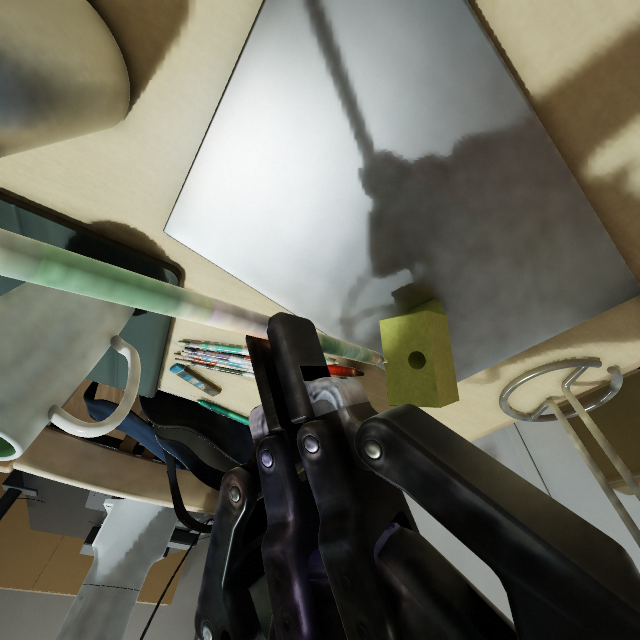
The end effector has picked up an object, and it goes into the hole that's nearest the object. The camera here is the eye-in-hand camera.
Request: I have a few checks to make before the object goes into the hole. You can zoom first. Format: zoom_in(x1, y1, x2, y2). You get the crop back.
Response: zoom_in(350, 320, 450, 420)
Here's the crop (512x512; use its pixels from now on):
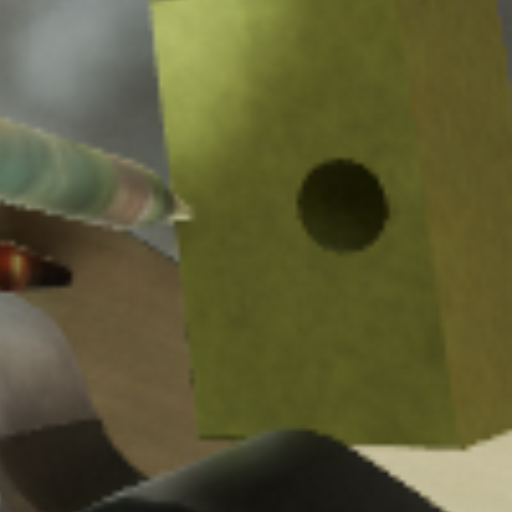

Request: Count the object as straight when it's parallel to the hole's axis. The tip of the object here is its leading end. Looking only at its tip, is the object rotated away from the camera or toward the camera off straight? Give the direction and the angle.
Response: Away from the camera, 6.9°

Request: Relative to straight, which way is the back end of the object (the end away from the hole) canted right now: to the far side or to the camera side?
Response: Camera side

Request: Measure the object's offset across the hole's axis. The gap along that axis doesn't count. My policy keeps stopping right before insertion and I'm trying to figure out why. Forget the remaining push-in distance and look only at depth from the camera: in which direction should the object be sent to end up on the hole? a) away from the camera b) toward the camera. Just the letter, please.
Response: b

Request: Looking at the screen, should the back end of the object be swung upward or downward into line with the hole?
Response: downward

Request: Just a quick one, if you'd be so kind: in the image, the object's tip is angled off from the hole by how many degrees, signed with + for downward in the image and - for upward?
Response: +7.9°
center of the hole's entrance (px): [341, 206]
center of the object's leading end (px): [188, 212]
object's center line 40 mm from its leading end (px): [35, 169]
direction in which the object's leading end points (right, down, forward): [0.60, 0.23, 0.77]
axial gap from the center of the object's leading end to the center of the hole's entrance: 34.2 mm
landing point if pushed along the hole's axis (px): [307, 207]
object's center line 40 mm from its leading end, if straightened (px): [0, 222]
